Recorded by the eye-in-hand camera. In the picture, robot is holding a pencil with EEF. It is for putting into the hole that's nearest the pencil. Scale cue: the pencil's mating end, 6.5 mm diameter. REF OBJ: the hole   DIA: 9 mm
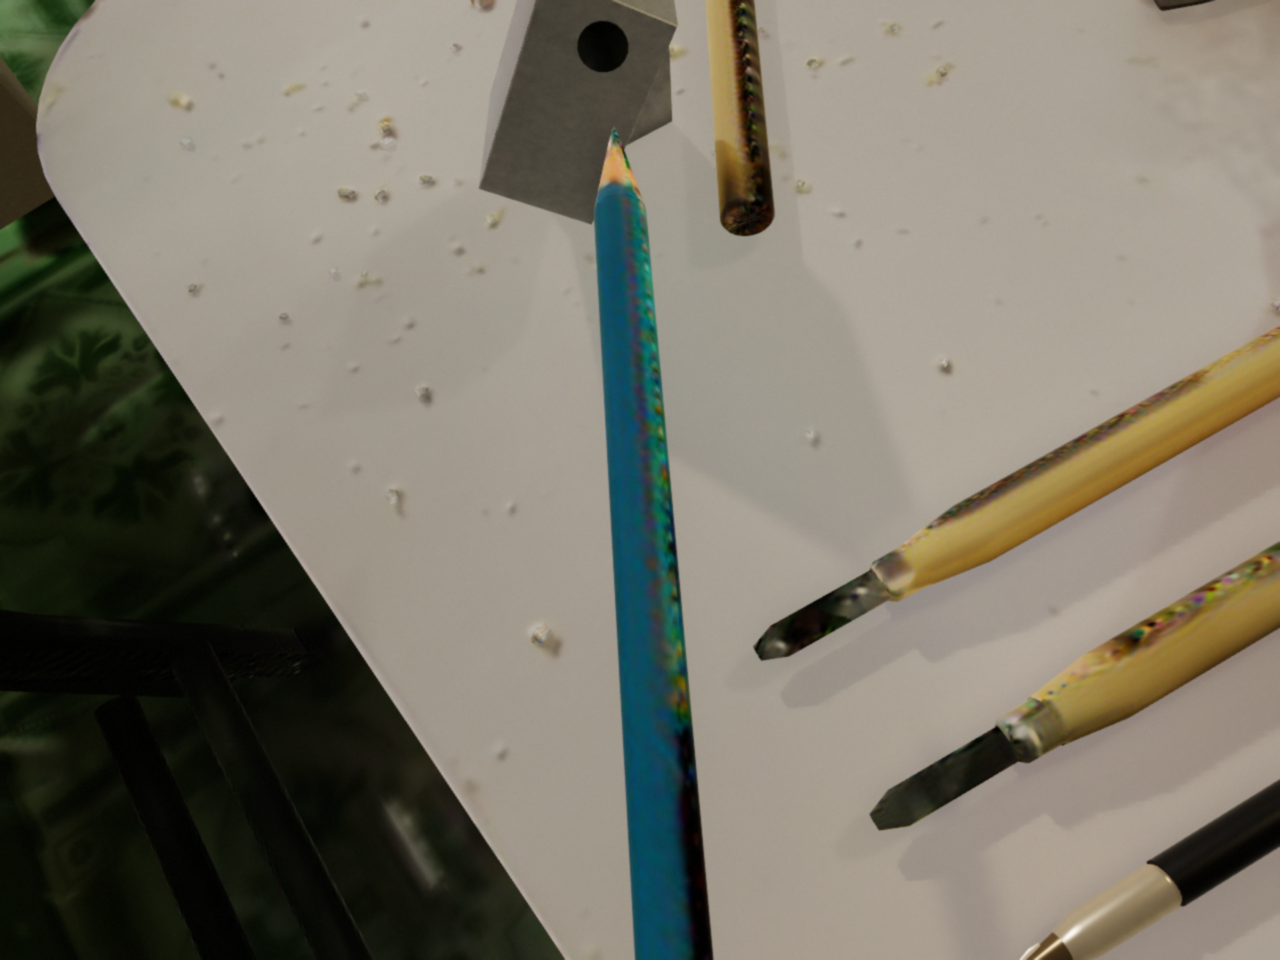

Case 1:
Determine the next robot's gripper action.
Swing the pencil's rear end 12° towards the camera, pivoting on its leading end. Move the pencil 1.2 mm left and 2.9 mm away from the camera. Then slide it straight in.
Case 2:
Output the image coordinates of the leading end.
(613, 126)
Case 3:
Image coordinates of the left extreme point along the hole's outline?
(577, 48)
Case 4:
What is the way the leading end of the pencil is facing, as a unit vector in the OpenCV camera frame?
[-0.07, -0.90, 0.43]
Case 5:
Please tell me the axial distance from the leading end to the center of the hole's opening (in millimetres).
31.2 mm
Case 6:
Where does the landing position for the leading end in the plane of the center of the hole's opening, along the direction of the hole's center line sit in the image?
(609, 30)
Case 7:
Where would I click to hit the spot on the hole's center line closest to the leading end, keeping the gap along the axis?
(606, 144)
